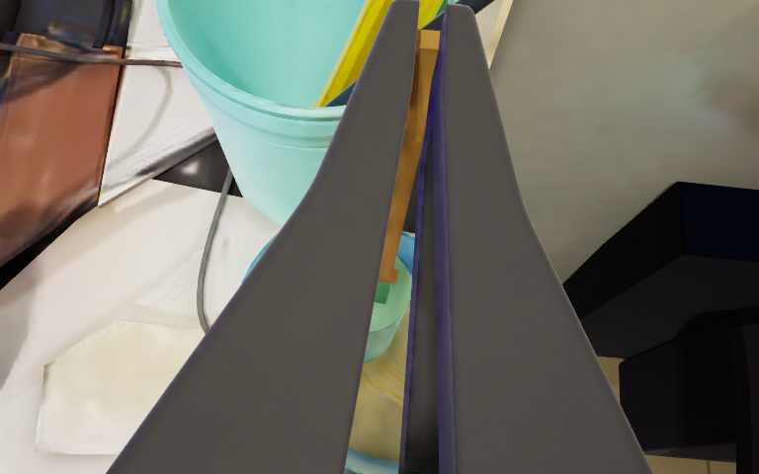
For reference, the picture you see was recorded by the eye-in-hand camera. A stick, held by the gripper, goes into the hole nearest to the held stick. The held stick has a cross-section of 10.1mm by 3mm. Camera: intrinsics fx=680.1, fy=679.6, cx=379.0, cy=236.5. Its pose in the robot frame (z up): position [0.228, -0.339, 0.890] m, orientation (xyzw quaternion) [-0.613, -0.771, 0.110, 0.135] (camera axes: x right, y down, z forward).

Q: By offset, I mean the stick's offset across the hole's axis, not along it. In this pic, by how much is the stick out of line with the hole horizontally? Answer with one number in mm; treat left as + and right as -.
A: -4 mm
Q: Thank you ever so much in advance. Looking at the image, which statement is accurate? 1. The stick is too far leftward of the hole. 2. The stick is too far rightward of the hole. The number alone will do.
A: 2
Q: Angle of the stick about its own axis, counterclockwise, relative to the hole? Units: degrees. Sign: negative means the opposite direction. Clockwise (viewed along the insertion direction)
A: 9
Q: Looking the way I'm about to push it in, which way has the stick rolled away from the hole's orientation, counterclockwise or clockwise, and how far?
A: Counterclockwise, 9°.
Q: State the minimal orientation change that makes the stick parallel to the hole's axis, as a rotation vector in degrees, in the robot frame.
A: [-1, 0, 0]
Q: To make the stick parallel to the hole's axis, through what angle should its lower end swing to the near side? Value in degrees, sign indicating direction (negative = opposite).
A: 0
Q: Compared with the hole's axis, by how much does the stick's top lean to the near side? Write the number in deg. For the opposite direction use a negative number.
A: 0
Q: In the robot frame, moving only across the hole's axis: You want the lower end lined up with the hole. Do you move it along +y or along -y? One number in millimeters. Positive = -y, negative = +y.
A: 4
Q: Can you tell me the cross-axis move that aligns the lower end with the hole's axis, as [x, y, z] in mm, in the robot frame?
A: [2.1, -3.7, 0.0]
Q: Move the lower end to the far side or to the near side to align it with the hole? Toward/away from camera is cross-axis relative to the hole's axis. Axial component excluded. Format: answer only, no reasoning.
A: near side
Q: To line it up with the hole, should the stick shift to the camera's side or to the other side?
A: the camera's side
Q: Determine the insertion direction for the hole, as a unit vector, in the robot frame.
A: [0.00, 0.00, -1.00]
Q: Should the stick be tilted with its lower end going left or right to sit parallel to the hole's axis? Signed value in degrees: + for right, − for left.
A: -1
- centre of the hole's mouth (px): (365, 286)
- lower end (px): (380, 277)
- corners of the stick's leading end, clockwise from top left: (363, 271), (397, 273), (397, 283), (362, 281)
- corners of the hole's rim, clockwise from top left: (343, 269), (392, 280), (386, 304), (337, 293)
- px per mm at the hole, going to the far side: 3.2
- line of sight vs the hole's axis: 16°
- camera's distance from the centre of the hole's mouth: 20.3 cm
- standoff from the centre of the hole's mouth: 6 mm
